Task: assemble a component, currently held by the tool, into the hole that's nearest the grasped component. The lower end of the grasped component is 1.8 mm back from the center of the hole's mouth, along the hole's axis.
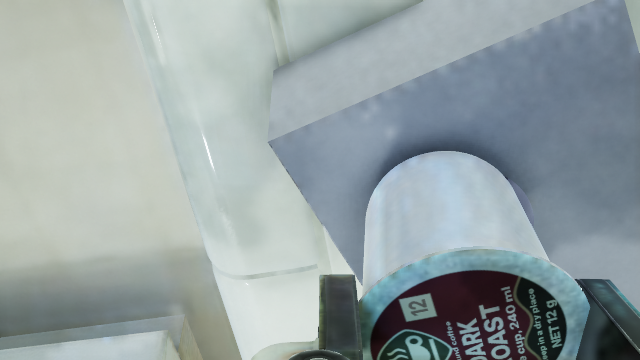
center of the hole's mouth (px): (452, 231)
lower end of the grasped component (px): (438, 205)
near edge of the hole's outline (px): (438, 168)
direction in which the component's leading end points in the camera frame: [0.00, -0.59, 0.81]
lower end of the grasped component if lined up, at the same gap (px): (453, 235)
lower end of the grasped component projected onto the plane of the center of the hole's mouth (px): (437, 201)
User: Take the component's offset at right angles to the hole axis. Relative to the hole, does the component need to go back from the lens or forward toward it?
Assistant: Back from the lens, 11.2 mm.
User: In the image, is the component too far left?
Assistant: Yes
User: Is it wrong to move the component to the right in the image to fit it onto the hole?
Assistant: No
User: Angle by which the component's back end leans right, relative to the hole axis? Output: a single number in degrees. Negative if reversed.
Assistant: 0
